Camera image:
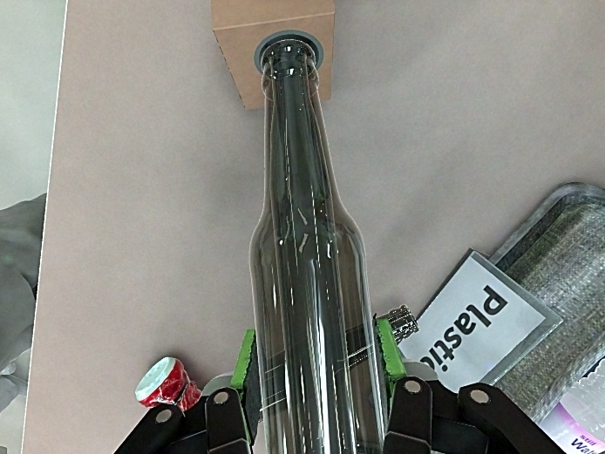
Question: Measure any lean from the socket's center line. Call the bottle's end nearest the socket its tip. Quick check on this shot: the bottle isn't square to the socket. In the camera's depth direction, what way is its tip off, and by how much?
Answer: Toward the camera, 5°

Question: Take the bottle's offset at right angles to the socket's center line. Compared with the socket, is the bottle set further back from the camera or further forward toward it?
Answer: Further forward

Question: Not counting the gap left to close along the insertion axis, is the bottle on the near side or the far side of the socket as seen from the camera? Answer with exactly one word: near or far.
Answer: near

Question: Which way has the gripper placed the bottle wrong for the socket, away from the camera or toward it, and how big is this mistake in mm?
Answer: Toward the camera, 6.5 mm.
